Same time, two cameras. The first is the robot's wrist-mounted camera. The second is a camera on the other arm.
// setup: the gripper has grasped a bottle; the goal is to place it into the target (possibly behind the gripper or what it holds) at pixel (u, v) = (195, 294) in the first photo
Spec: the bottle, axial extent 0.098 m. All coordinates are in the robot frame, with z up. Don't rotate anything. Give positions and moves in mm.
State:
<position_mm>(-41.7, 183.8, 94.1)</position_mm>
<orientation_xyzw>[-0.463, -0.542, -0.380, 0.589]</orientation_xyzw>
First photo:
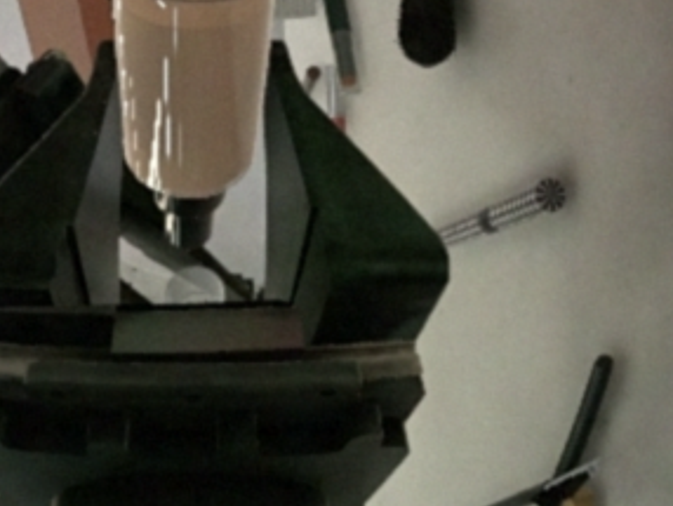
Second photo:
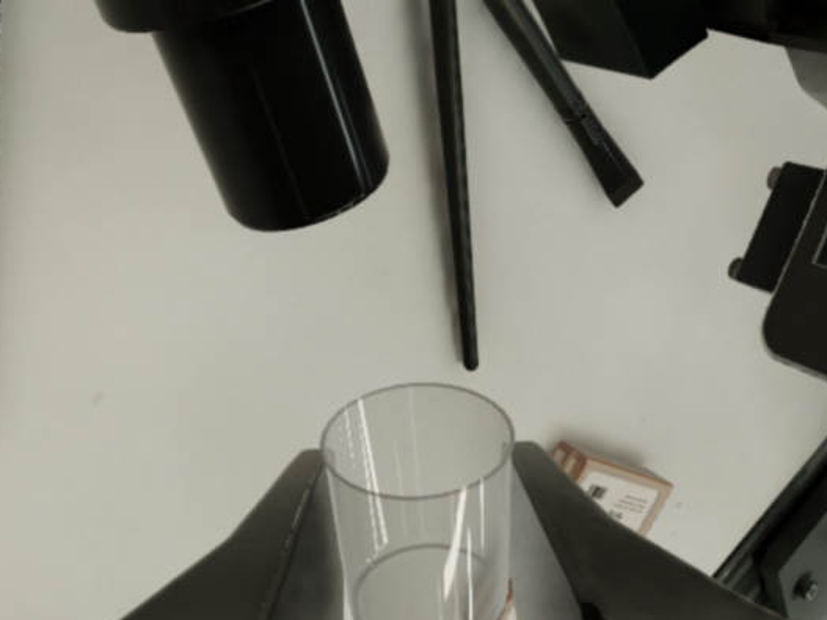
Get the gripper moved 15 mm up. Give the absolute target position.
(-41.7, 183.8, 109.1)
